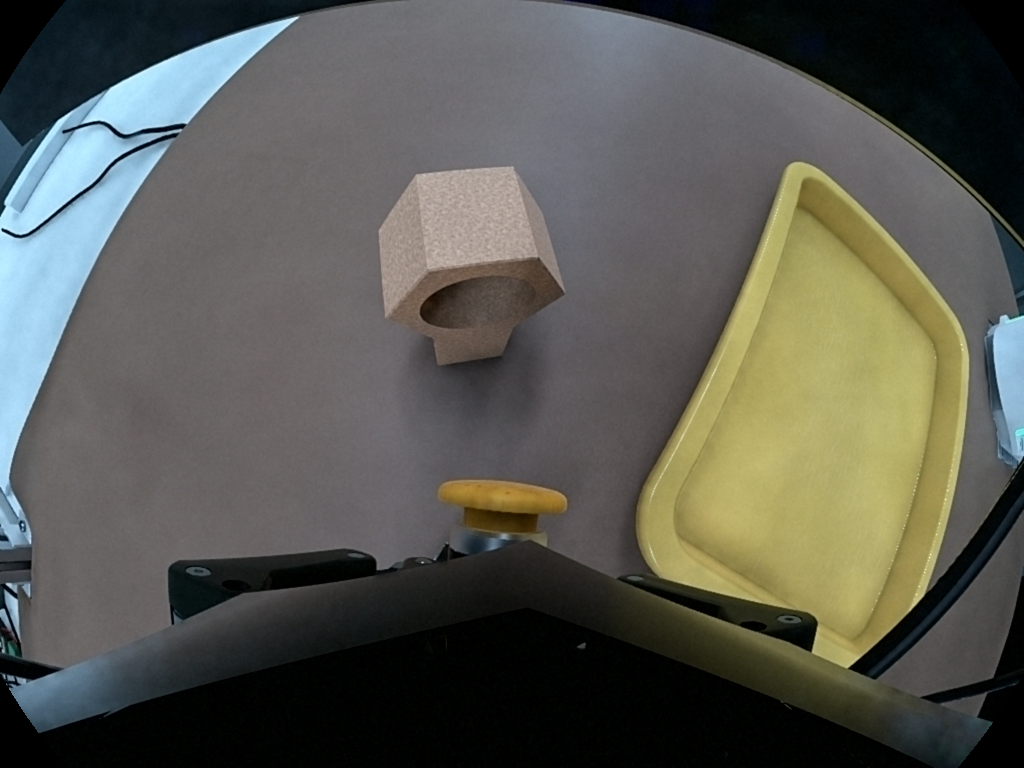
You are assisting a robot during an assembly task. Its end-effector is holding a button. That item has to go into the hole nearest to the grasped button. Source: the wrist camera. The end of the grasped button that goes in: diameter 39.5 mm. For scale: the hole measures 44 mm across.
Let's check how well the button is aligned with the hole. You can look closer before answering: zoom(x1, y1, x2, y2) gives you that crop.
zoom(270, 130, 710, 570)
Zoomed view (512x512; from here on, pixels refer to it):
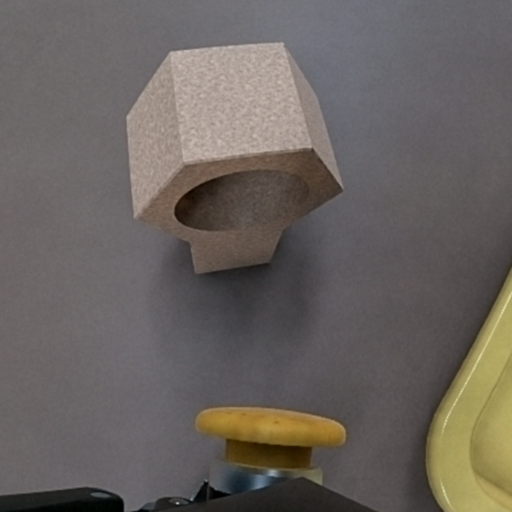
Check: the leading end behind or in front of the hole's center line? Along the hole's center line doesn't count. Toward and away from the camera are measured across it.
In front
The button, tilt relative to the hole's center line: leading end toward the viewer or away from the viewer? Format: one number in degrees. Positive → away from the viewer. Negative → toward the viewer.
0
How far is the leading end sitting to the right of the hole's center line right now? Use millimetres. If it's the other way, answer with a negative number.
-3
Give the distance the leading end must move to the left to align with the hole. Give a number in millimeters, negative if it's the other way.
-3
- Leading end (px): [272, 408]
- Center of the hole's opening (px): [242, 203]
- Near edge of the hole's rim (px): [236, 172]
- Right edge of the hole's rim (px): [309, 191]
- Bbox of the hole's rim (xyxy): [174, 169, 309, 231]
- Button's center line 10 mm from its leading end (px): [268, 446]
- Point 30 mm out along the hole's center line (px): [259, 293]
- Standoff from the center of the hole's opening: 65 mm
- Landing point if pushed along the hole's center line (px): [230, 186]
